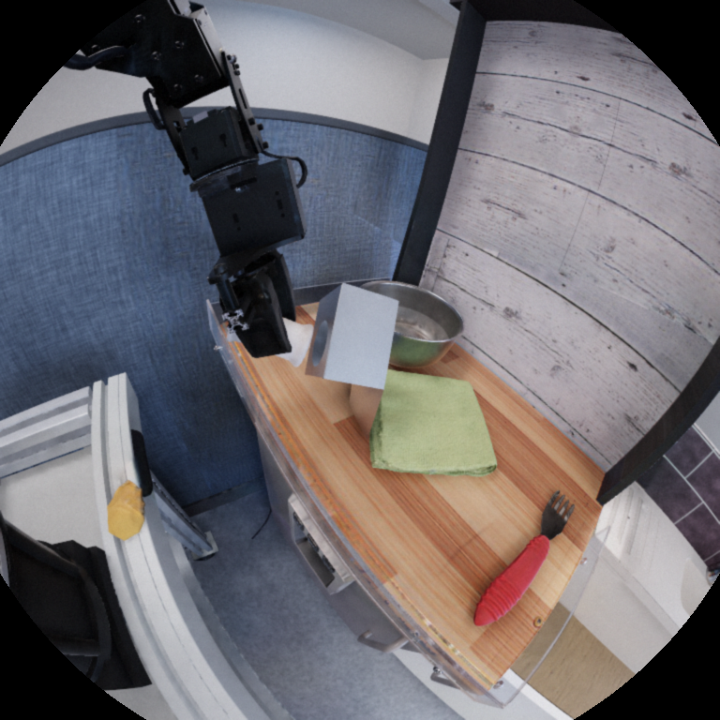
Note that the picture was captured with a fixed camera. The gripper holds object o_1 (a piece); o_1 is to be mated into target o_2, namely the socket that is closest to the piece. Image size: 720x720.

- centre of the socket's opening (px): (319, 343)
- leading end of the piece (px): (304, 346)
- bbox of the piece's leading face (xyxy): [296, 325, 314, 367]
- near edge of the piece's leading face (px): (309, 347)
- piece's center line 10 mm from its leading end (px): (291, 341)
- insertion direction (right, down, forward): [0.90, 0.20, 0.39]
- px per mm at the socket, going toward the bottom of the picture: 1.5
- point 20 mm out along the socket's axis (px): (290, 336)
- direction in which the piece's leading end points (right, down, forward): [0.87, 0.34, 0.37]
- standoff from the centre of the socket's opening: 8 mm
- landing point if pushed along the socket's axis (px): (316, 348)
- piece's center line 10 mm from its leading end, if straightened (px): (290, 343)
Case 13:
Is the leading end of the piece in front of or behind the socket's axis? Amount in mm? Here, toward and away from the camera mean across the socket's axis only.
Unclear from this view: somewhere between 0 mm and 12 mm behind. I'd look again from closer, or from another side.
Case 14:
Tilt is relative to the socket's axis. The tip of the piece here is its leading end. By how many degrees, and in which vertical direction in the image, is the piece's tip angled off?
8° down
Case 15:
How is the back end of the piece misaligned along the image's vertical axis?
Tilted up
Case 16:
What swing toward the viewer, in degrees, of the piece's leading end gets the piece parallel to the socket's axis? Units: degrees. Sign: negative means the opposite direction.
-1
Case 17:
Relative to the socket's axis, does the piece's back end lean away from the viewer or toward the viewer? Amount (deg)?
away, 1°
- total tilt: 8°
